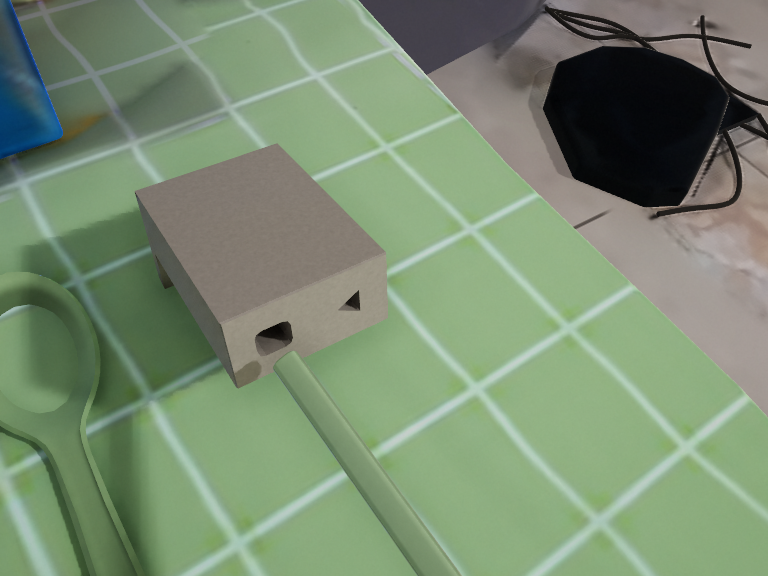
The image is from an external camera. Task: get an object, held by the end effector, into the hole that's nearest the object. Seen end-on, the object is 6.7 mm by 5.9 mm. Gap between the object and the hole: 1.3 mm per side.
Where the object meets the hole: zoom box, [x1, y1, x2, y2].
[190, 270, 400, 480]
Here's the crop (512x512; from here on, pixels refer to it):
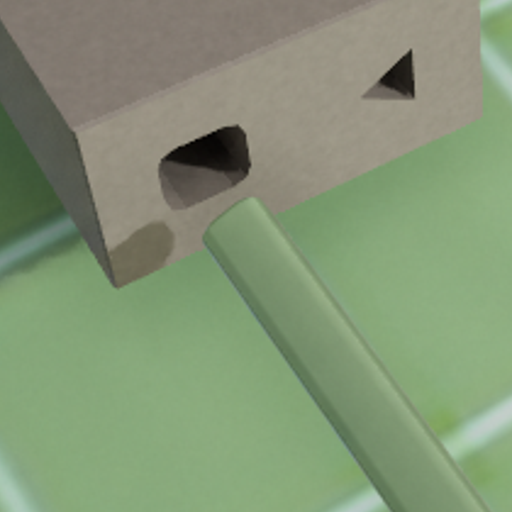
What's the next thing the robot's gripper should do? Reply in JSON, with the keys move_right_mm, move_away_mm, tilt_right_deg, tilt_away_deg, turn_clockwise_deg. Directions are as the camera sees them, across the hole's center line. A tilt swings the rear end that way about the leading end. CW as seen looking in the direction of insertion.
{"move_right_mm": 0.7, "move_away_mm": 0.1, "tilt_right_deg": 0, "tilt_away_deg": 1, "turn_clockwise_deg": 21}
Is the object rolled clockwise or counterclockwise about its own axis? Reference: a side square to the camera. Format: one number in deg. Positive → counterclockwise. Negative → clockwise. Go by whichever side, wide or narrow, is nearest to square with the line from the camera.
4.4
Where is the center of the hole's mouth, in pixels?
(205, 168)
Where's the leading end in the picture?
(234, 223)
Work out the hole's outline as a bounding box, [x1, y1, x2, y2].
[158, 124, 249, 210]
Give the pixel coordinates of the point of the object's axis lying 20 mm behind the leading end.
(338, 368)
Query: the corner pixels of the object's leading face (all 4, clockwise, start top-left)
(192, 230), (249, 185), (276, 215), (220, 260)
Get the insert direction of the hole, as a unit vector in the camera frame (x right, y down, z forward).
[-0.53, -0.57, 0.62]
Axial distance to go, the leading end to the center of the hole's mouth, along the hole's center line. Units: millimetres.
7.8 mm
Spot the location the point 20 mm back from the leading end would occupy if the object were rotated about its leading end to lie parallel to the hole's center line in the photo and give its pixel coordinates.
(338, 370)
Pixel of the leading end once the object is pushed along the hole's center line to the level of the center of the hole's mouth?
(198, 172)
